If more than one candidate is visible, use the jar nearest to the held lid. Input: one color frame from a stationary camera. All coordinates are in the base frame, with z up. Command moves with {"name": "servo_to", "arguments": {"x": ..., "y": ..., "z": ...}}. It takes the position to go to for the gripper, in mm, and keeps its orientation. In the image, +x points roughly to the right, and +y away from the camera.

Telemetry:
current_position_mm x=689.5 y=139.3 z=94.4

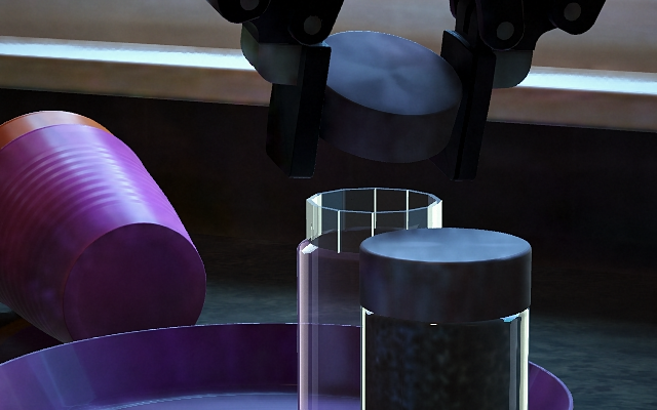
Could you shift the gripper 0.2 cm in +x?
{"name": "servo_to", "arguments": {"x": 691.5, "y": 139.3, "z": 94.4}}
